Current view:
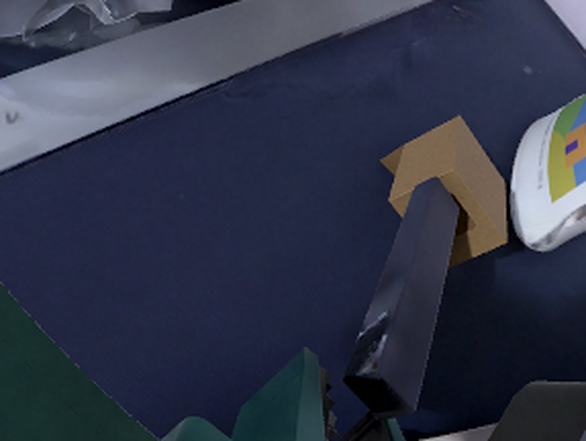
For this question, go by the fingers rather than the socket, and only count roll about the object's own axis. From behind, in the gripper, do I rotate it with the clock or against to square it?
against
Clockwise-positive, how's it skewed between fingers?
+14°
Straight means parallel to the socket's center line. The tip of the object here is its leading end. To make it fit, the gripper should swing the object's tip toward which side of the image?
Left
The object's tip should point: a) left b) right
a
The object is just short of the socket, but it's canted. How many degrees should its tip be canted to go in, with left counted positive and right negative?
+3°
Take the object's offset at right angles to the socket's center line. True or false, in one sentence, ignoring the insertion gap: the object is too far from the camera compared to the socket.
False, it is not too far from the camera.
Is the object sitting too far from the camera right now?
No
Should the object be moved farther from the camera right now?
Yes
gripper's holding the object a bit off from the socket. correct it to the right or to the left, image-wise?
to the right
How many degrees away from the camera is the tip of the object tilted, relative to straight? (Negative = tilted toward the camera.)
3°
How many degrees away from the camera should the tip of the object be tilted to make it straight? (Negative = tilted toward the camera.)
-3°
